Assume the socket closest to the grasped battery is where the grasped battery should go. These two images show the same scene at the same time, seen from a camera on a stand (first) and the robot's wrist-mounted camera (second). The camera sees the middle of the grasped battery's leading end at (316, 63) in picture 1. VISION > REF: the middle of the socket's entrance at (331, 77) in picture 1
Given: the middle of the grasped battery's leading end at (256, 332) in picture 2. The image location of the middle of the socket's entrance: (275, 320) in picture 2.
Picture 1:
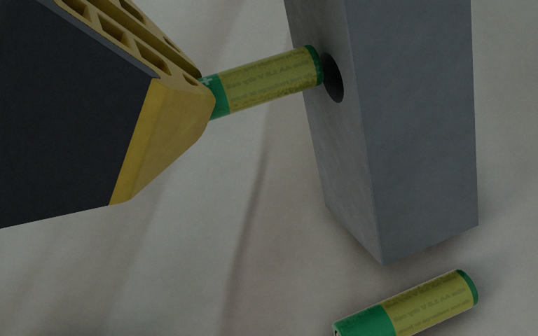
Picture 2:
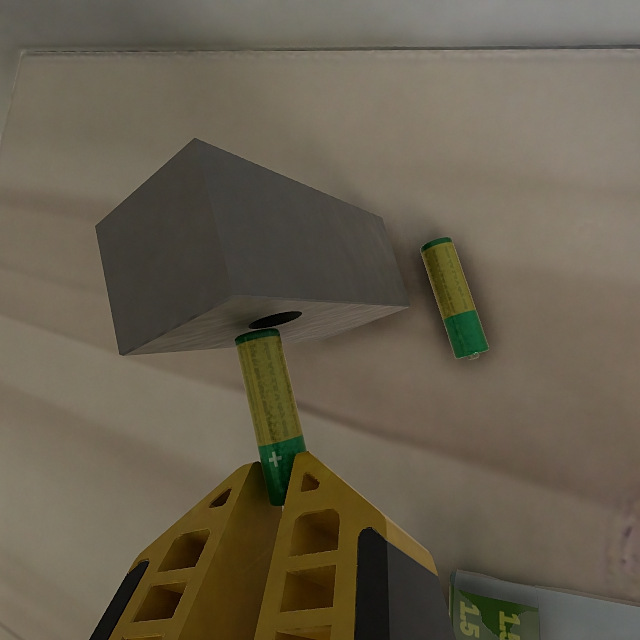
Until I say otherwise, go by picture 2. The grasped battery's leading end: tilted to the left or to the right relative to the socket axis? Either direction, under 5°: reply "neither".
neither
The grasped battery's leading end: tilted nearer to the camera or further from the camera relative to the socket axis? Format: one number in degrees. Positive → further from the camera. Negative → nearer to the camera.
-1
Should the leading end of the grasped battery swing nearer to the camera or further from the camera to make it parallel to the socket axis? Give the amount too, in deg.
Further, 1°
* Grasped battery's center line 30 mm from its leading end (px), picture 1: (229, 91)
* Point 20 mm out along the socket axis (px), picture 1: (274, 97)
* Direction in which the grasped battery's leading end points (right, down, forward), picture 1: [0.93, -0.33, 0.17]
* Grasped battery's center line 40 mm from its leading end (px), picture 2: (286, 466)
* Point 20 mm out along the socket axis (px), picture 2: (292, 384)
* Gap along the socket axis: 2 mm
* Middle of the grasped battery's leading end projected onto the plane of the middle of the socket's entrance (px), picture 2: (254, 325)
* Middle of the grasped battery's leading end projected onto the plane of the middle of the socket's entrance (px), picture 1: (322, 62)
